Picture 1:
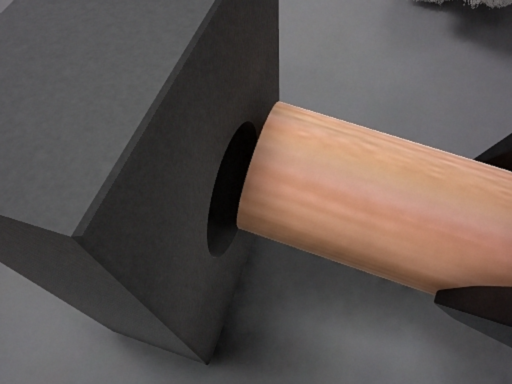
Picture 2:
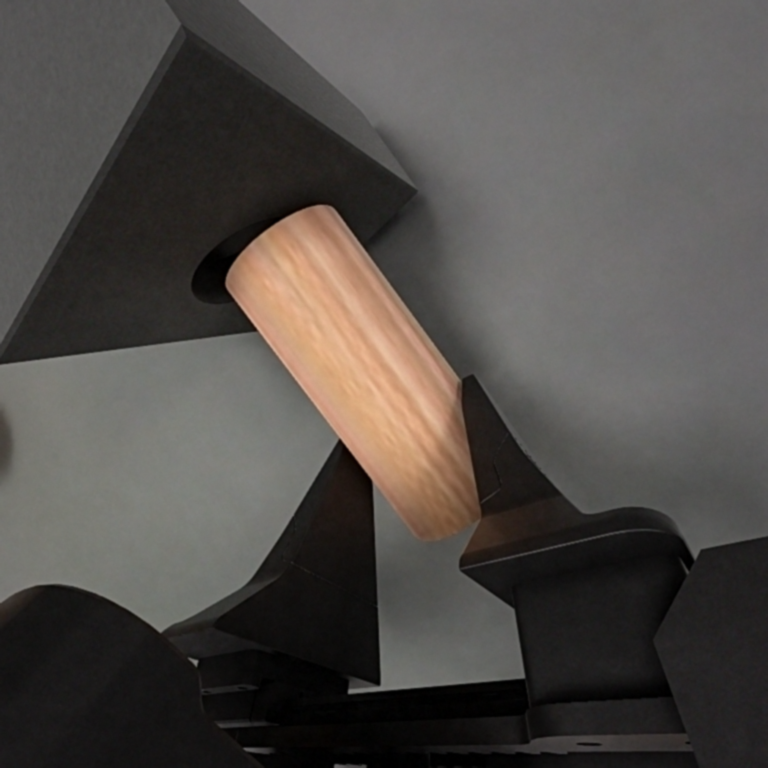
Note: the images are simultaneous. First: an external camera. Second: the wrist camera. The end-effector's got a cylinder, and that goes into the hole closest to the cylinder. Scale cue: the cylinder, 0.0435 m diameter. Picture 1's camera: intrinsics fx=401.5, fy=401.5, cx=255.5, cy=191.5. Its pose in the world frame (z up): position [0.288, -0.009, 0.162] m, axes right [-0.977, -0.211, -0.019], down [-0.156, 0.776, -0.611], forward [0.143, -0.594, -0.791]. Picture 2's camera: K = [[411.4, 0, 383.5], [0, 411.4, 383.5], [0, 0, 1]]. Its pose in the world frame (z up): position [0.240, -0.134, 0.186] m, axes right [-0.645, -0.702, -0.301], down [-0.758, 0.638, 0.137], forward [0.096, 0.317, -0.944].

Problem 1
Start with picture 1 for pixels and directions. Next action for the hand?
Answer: Swing the cylinder's rear end 4° toward the top of the picture and 6° nearer to the camera, pivoting on its leading end. Move the cylinder 9.7 mm toward the bottom of the picture and 6.3 mm nearer to the camera. Then push it straight in.
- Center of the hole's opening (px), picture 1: x=235, y=190
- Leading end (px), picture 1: x=259, y=165
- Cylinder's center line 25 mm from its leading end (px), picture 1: x=331, y=189
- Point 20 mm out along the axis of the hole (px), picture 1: x=295, y=205
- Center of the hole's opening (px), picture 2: x=254, y=264
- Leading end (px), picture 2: x=282, y=251
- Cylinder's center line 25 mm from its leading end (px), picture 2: x=328, y=313
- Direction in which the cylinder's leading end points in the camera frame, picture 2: [-0.60, -0.80, -0.05]
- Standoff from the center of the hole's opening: 4.2 mm
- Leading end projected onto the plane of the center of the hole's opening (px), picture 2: x=275, y=241
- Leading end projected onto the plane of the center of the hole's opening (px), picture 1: x=246, y=162
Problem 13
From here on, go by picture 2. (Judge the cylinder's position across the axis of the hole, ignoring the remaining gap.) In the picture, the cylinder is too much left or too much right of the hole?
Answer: Too much right
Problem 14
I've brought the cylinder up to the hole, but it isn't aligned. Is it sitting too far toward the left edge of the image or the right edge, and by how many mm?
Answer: The right edge, 10.3 mm
